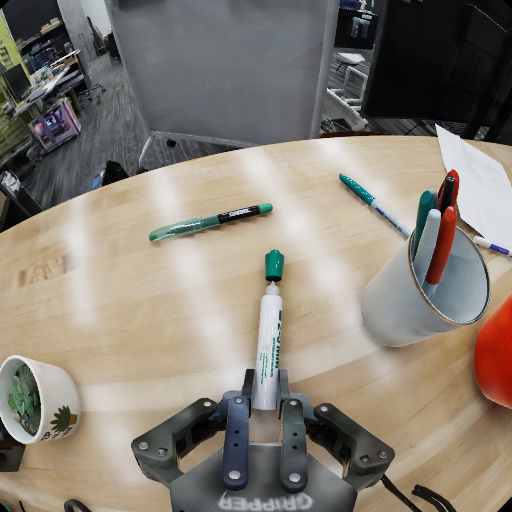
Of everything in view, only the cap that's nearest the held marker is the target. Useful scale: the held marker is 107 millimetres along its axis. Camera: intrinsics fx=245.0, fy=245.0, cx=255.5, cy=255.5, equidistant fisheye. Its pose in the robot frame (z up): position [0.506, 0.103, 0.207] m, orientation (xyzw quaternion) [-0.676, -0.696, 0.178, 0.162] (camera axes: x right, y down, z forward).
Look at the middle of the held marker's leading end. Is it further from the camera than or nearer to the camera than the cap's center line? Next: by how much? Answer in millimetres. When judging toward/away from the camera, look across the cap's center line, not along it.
Unclear from this view: somewhere between 9.0 mm nearer and 1.0 mm further. A closer look or another angle would help.
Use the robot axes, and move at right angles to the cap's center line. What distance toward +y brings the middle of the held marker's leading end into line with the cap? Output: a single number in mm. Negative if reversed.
0.3
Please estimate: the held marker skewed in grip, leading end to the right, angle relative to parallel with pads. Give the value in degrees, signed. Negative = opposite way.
1
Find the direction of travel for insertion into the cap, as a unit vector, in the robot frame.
[-1.00, 0.05, 0.00]
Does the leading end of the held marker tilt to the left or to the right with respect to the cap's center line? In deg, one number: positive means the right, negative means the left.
0
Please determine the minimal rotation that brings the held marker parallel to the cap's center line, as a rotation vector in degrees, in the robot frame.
[0, 0, 0]
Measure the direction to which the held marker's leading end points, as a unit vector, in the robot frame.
[-1.00, 0.05, 0.00]
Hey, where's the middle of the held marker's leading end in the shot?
[273, 281]
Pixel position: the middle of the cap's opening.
[273, 278]
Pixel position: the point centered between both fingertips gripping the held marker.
[266, 379]
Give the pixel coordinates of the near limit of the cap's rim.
[273, 275]
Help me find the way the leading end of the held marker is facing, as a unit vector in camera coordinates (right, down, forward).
[0.08, -0.88, 0.47]
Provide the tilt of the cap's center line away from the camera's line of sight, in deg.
67°
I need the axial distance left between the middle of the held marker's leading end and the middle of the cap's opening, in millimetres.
2.7 mm
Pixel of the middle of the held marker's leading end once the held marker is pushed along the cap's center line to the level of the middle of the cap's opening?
[273, 278]
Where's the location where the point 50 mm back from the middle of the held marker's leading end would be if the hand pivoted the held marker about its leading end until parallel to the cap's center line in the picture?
[269, 338]
